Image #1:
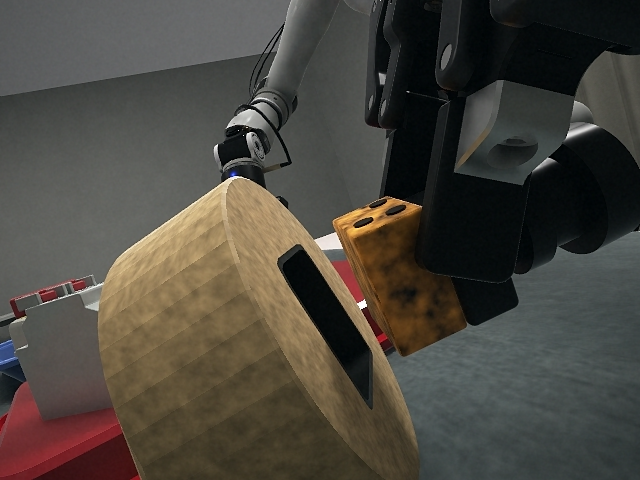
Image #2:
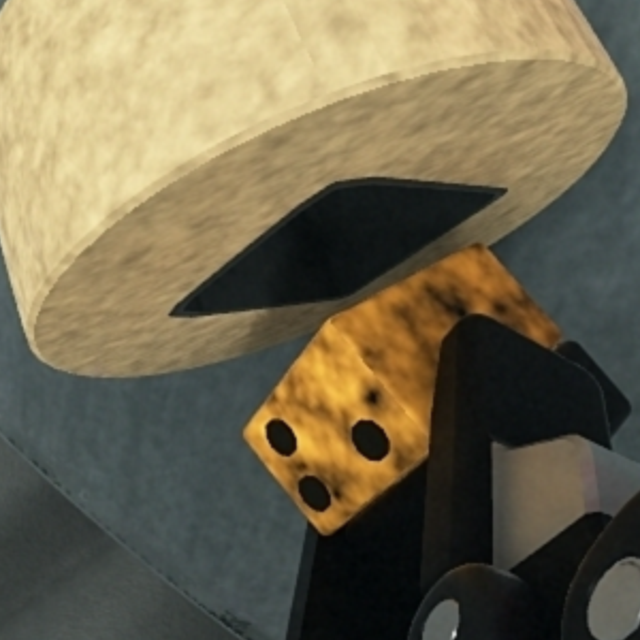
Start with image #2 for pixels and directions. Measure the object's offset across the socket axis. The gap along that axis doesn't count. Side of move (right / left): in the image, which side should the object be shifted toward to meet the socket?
Right
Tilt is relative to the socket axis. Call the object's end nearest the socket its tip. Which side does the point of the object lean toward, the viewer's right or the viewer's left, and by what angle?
The viewer's left, 16°
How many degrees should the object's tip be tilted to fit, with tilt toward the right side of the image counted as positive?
16°
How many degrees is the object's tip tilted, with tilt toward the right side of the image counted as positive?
-16°
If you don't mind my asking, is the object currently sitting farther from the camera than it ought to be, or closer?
closer
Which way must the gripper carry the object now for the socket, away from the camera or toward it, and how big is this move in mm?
Away from the camera, 1.5 mm.
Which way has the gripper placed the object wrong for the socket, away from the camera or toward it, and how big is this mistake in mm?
Toward the camera, 1.5 mm.
